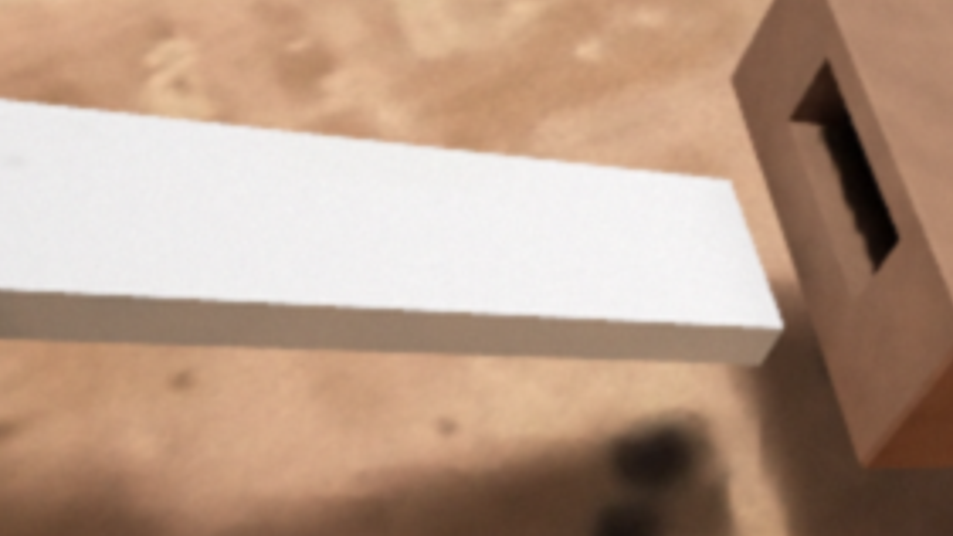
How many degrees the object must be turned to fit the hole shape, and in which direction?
3° clockwise
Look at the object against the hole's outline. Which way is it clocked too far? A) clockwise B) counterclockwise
B
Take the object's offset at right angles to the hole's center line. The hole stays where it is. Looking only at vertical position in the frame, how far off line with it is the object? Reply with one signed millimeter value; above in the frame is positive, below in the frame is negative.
-11 mm
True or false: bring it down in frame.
False
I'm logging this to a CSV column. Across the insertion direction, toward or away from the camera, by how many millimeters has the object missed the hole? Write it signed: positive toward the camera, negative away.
-11
